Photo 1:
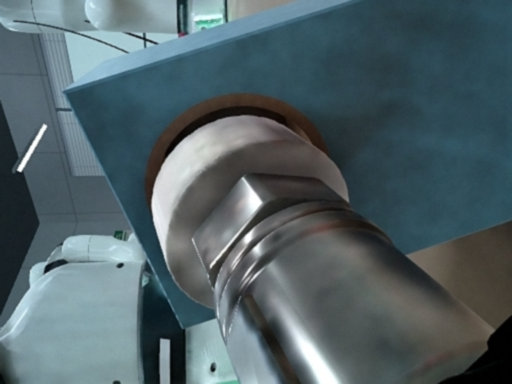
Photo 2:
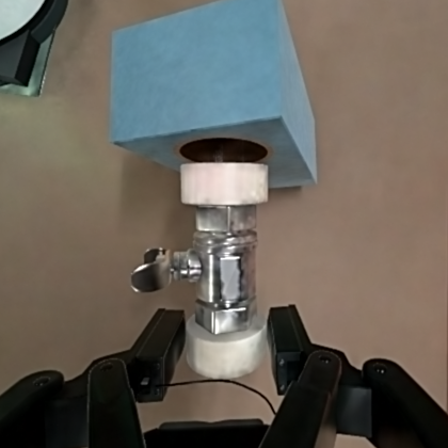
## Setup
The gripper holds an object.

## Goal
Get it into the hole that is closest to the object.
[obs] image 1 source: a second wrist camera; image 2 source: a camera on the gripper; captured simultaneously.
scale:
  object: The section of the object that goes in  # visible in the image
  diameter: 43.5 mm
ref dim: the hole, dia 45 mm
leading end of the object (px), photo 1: (237, 197)
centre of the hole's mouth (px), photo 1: (241, 187)
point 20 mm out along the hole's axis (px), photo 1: (252, 223)
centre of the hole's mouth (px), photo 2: (224, 153)
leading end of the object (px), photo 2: (224, 165)
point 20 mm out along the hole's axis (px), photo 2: (224, 191)
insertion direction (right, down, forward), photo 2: [-0.02, -1.00, 0.09]
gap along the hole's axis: 0.0069 m
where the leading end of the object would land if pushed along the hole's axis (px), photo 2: (224, 152)
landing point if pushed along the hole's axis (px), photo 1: (234, 186)
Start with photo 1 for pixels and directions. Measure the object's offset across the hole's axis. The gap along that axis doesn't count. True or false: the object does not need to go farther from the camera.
False
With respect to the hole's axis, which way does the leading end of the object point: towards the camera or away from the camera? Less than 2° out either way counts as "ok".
towards
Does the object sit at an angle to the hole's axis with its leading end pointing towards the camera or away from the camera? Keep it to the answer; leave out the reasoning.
towards
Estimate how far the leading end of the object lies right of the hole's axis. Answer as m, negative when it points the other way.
-0.0017
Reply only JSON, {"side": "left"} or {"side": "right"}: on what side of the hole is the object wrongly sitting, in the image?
{"side": "left"}
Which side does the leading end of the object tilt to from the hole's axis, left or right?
left
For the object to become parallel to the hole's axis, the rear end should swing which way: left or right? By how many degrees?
11° left
